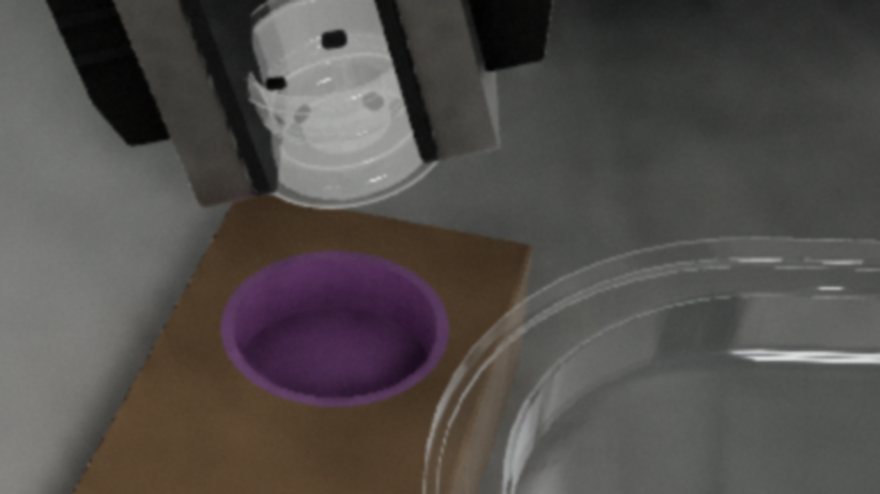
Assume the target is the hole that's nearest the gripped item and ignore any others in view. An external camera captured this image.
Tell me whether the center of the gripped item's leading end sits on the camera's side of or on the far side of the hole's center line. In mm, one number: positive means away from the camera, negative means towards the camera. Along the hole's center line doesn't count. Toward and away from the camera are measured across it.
-3.5
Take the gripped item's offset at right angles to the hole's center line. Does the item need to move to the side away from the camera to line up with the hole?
Yes
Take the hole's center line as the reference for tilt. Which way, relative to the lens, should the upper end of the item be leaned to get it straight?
Away from the lens
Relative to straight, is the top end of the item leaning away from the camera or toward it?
It leans 3 degrees toward the camera.
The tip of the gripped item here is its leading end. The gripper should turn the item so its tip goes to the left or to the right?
So the tip goes to the left.
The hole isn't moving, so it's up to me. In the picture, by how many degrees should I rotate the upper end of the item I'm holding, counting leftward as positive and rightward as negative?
-11°
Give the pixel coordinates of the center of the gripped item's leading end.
[351, 143]
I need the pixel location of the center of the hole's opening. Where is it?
[335, 324]
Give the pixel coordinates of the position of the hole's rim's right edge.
[437, 326]
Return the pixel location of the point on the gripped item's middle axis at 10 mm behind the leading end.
[331, 56]
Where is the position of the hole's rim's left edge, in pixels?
[232, 323]
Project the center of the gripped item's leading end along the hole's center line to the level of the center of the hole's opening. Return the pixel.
[348, 348]
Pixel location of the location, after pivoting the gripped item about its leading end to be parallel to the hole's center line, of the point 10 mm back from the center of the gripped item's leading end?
[353, 51]
